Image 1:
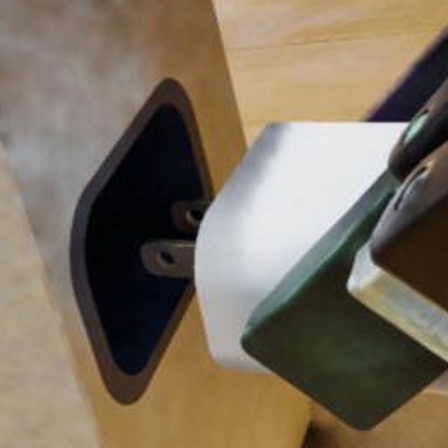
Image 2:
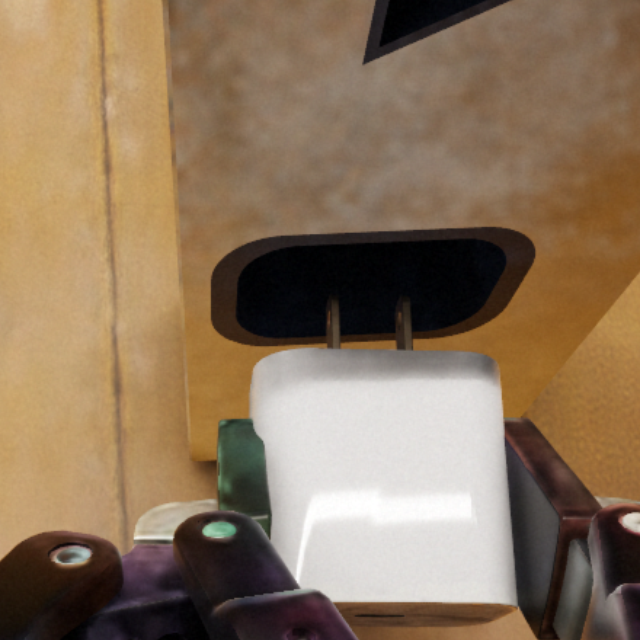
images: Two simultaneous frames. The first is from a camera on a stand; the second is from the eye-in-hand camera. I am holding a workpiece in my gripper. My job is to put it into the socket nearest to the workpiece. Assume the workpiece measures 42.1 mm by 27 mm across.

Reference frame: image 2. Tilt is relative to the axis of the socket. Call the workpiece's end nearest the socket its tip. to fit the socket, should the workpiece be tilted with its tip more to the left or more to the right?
left
